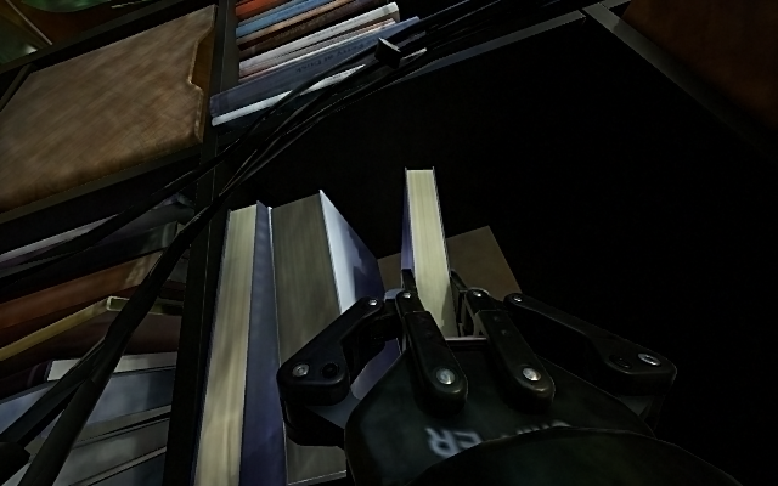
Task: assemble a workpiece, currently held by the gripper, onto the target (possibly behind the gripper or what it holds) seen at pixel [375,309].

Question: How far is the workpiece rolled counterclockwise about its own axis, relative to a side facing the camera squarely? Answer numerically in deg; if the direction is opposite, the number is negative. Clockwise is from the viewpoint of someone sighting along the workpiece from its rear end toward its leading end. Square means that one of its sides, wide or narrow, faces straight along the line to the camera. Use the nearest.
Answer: -13
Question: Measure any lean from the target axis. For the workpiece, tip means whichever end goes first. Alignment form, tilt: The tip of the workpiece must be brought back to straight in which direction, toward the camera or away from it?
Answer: The tip must be brought back 7° away from the camera.
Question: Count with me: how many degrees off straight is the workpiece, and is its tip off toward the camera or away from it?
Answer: 7 degrees, toward the camera.
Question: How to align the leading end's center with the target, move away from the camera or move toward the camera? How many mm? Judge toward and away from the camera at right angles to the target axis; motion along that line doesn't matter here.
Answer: Unclear from this view: probably between 10.0 mm toward and 20.0 mm away. I'd look again from closer, or from another side.
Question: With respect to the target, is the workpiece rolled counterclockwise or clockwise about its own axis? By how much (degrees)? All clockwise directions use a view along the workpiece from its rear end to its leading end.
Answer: Clockwise, 6 degrees
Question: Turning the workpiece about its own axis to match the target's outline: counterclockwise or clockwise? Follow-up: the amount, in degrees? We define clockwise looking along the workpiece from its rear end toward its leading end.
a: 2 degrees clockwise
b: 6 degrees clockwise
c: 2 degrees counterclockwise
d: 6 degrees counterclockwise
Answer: d
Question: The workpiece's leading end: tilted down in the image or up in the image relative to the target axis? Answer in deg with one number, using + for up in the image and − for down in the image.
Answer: 14
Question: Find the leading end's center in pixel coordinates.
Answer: (406, 298)
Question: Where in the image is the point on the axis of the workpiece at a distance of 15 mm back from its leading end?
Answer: (419, 298)
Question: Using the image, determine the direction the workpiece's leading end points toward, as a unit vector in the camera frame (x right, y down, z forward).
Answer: [-1.00, 0.03, 0.02]
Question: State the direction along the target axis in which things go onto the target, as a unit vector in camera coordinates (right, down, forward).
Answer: [-0.95, 0.30, 0.07]
